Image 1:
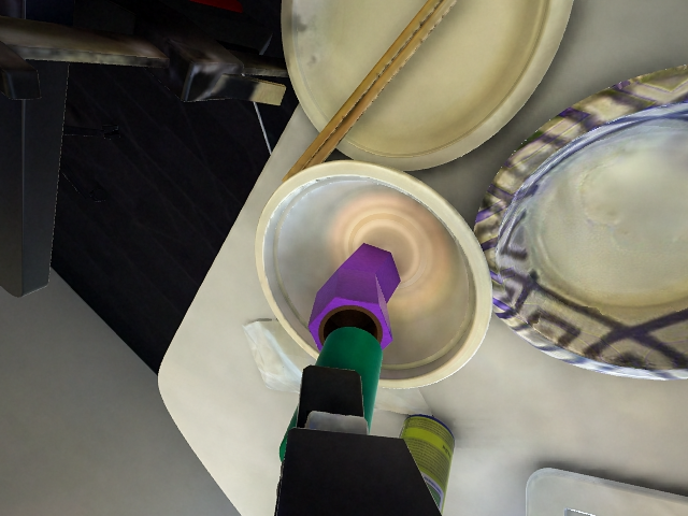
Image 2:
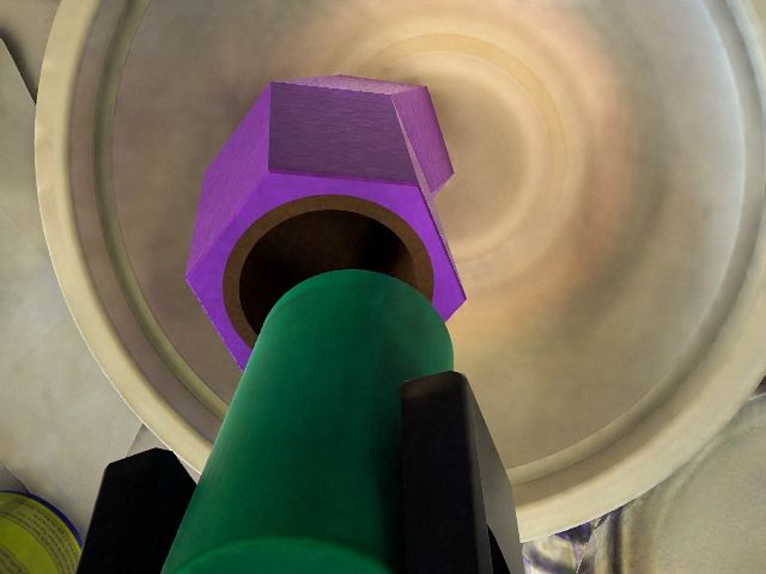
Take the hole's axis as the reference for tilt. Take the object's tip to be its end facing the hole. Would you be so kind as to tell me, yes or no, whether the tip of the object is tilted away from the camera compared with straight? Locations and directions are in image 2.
Yes

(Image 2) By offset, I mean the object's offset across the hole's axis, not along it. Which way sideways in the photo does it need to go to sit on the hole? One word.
left

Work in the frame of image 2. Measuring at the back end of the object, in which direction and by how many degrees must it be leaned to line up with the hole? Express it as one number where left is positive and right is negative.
-9°
